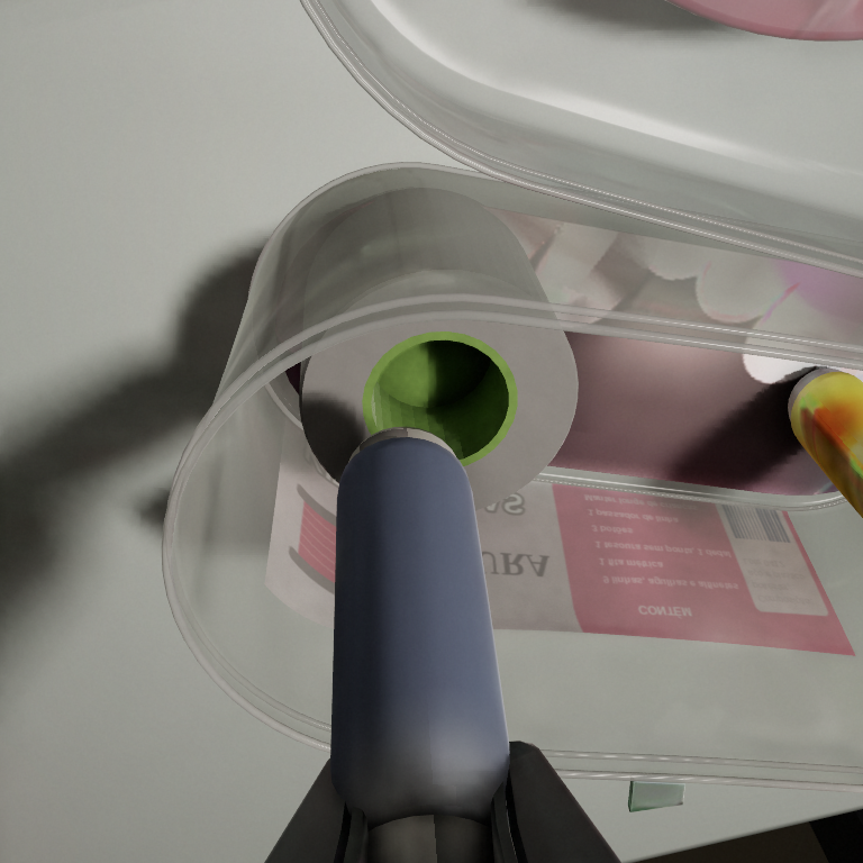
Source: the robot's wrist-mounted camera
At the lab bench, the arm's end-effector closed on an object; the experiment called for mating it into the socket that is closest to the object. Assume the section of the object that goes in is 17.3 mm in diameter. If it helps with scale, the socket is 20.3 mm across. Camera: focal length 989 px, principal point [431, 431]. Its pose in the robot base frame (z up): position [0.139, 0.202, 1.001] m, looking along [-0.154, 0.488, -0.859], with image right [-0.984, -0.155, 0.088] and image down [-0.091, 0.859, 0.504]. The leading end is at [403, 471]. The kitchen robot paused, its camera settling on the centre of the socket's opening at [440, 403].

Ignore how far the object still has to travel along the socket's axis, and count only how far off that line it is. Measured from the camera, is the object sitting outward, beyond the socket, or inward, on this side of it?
Inward
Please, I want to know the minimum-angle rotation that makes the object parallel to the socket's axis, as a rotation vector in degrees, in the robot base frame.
[4, 0, 0]
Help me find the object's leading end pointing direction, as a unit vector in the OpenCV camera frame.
[-0.08, -0.56, 0.82]
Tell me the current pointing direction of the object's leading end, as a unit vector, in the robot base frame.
[0.00, -0.07, -1.00]
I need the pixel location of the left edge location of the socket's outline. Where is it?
[370, 414]
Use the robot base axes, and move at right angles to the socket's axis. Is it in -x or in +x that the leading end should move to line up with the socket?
-x
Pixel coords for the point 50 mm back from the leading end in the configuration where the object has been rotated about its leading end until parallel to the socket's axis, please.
[440, 785]
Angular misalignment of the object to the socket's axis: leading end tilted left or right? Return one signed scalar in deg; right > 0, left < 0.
1
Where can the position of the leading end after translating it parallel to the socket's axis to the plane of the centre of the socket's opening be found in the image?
[395, 405]
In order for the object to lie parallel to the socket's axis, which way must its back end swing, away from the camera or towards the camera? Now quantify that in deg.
Towards, 4°
